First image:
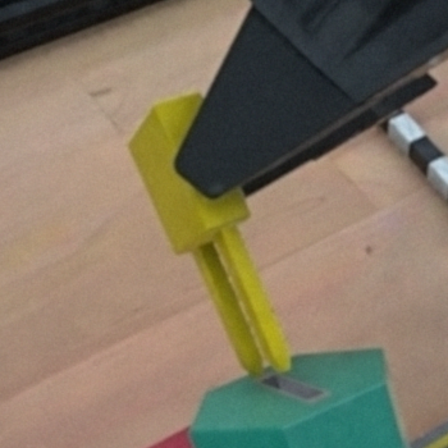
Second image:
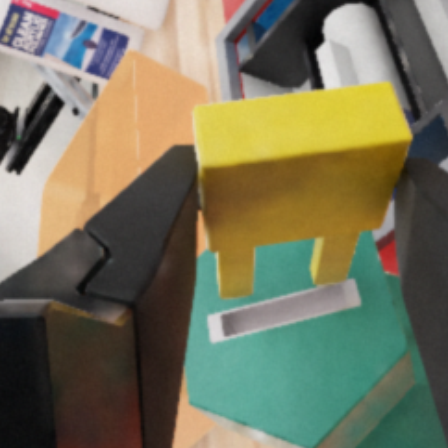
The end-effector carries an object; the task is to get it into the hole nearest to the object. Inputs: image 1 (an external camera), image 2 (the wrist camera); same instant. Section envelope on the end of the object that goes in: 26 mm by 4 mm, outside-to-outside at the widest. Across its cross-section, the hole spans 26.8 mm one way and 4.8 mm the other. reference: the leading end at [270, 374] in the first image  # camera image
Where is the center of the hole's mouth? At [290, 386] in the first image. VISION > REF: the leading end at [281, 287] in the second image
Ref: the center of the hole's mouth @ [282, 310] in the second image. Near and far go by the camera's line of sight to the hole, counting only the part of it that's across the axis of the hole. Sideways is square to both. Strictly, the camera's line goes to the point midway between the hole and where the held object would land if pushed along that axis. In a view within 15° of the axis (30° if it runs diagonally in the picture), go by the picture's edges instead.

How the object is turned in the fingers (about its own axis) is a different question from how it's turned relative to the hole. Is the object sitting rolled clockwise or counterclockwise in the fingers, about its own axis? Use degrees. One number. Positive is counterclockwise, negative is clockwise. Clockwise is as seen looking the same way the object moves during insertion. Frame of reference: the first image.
10
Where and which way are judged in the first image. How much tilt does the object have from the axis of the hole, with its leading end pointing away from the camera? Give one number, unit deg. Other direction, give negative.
-13
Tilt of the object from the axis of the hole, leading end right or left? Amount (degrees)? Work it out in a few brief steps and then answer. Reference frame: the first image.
Leading end at [270, 374]
50 mm back along its center line: [181, 165]
If it were straight, that would be at [199, 156]
The difference has a component of 21.1 px left
At about 4.68 px/mm, that's 21.1 / 4.68 = 4.5 mm
Its tail end leans asin(4.5 / 50) = 5° that way, so its leading end points right
Answer: 5° right
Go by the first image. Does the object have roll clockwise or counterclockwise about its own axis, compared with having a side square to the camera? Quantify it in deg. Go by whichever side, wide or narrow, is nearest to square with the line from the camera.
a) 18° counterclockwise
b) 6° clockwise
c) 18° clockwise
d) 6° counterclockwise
a
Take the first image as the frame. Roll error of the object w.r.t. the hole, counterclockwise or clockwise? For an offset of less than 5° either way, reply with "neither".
neither
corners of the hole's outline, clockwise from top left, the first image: [258, 381], [275, 374], [325, 392], [306, 400]
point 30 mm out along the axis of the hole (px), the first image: [250, 262]
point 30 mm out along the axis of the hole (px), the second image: [250, 258]
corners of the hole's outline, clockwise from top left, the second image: [220, 314], [341, 283], [347, 306], [223, 337]
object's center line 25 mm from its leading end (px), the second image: [287, 234]
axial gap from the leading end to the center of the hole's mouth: 4.3 mm
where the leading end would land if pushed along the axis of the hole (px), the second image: [285, 294]
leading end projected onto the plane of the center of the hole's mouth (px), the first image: [276, 390]
